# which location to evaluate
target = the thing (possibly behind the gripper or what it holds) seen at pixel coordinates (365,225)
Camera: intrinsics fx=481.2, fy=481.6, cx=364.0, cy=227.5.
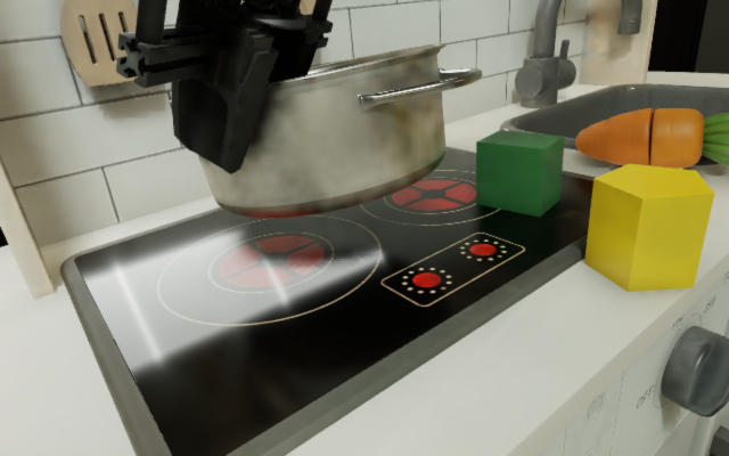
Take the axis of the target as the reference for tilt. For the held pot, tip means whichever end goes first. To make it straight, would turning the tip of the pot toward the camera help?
No
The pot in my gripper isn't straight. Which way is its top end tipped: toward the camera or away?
Away from the camera.
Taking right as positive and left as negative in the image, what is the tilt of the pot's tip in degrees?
5°
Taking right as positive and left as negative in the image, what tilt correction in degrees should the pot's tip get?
-5°
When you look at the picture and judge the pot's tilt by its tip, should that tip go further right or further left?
The tip should go further left.
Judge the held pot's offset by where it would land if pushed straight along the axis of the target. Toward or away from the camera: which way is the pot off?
Toward the camera
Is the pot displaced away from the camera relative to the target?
No
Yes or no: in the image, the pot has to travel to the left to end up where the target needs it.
No
